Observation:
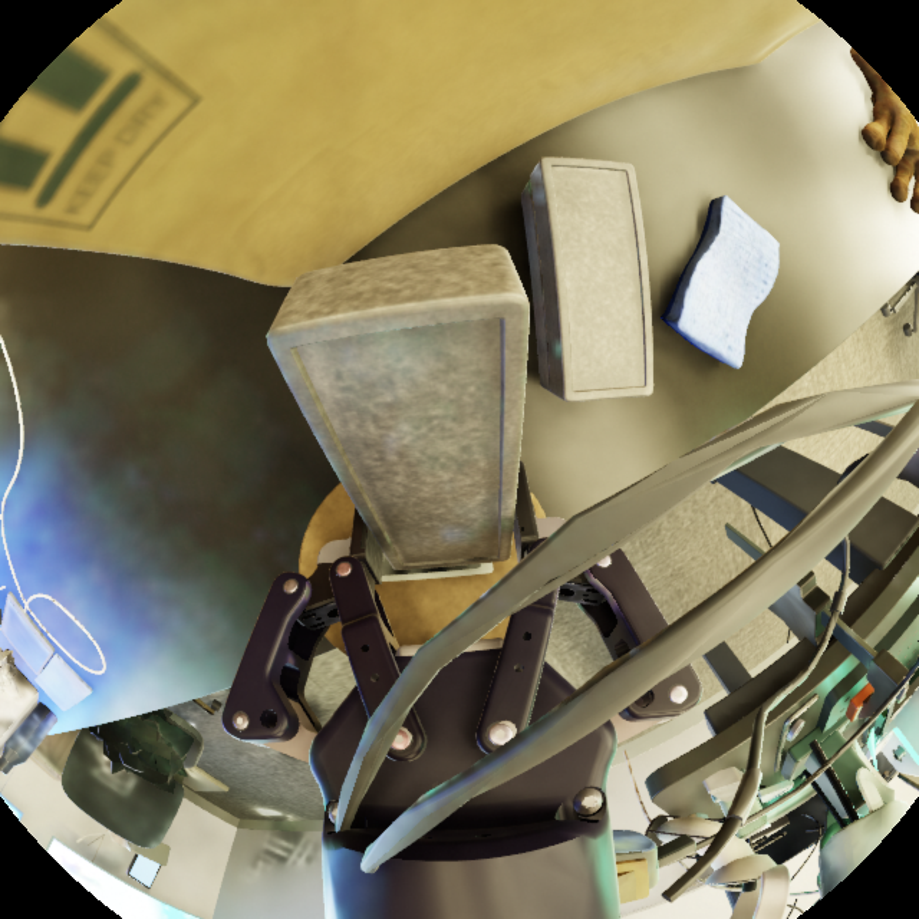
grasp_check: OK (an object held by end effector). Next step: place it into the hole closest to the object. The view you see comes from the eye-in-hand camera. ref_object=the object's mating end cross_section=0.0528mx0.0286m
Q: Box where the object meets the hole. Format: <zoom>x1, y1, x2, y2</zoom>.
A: <zoom>140, 170, 640, 670</zoom>
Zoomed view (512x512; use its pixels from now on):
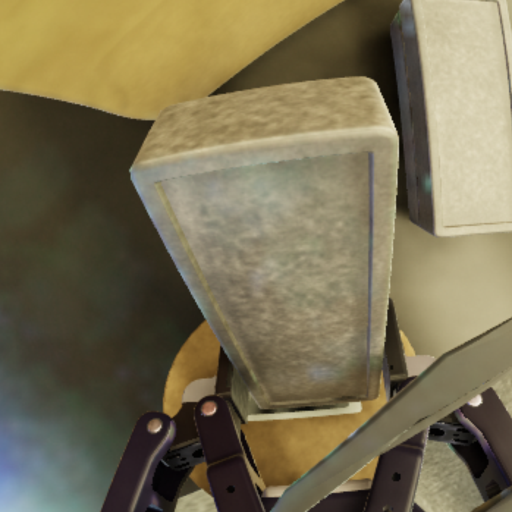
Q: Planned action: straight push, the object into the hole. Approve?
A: No. Tilt the object's tail end 4° away from the camera, pivoting on its leading end. Shift the object 13.7 mm left and 3.4 mm away from the camera. Then push it straight in.
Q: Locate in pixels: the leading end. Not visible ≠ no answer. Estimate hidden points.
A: (317, 378)
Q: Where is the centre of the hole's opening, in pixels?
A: (287, 383)
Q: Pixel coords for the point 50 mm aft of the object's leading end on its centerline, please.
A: (303, 317)
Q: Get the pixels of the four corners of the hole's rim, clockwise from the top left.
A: (233, 361), (342, 352), (349, 407), (230, 416)
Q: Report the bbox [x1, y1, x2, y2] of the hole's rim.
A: [230, 352, 349, 416]
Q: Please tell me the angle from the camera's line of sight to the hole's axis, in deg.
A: 30°
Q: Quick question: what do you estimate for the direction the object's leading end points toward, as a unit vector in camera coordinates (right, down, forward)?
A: [0.08, 0.59, 0.81]
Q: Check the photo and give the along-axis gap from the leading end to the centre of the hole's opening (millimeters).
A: 5.2 mm
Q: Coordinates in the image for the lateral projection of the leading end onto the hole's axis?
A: (286, 378)
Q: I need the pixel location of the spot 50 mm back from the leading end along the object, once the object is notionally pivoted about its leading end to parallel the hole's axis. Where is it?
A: (305, 308)
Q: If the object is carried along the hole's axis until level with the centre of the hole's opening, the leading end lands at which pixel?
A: (318, 383)
